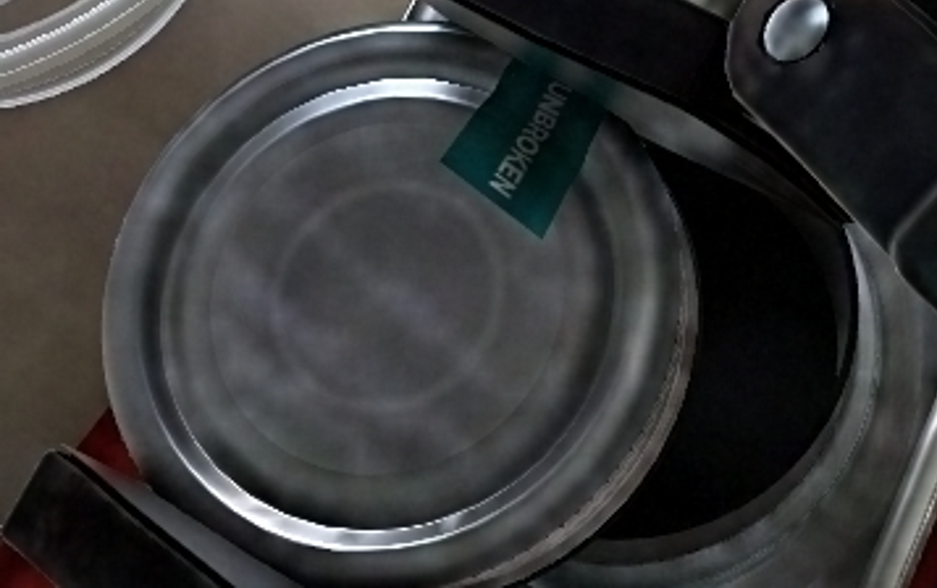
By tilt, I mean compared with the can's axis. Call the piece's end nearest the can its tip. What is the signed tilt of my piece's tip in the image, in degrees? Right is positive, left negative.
10°
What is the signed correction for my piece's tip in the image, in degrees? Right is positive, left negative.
-10°
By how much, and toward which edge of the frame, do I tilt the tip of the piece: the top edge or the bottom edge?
3° toward the bottom edge
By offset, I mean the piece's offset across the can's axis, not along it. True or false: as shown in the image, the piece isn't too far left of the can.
False
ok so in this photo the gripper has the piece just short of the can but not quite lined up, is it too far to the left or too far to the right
too far to the left
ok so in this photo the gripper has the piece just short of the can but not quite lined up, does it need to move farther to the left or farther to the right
farther to the right
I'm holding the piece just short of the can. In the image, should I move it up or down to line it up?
up
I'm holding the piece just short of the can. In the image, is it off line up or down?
down
